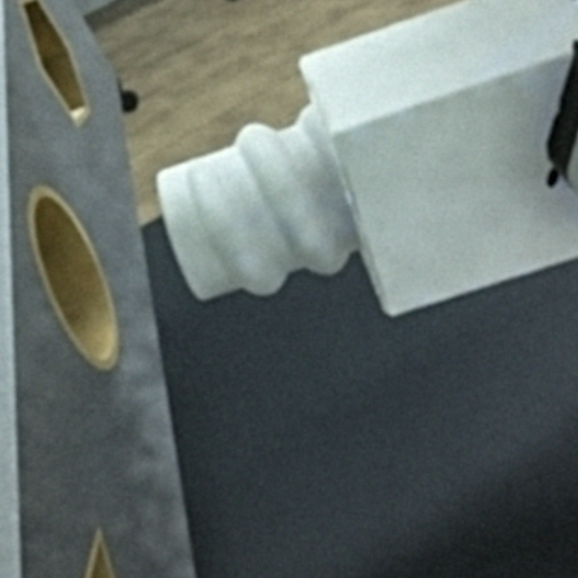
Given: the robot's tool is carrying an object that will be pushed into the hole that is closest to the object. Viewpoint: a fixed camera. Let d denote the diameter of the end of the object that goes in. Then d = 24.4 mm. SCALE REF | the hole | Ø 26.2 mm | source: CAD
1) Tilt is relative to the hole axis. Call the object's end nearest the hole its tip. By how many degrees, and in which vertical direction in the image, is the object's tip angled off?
3° up

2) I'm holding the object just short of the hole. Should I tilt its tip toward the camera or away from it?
Away from the camera.
